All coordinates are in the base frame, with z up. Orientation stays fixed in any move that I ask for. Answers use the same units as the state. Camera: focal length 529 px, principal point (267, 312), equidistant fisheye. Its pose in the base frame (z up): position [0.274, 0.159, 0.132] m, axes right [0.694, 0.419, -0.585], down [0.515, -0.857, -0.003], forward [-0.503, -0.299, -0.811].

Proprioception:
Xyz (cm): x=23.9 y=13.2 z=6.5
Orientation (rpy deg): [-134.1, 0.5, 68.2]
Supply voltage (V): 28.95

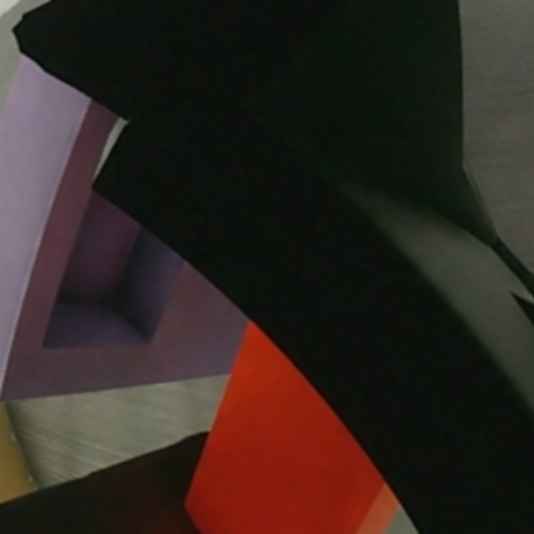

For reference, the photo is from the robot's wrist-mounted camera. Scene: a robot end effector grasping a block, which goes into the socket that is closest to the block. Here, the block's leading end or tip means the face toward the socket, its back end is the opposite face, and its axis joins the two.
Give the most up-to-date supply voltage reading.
28.95 V
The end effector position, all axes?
x=23.9 y=13.2 z=6.5
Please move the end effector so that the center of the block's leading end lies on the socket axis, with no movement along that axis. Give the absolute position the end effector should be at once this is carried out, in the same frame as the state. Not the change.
x=23.9 y=14.3 z=7.4
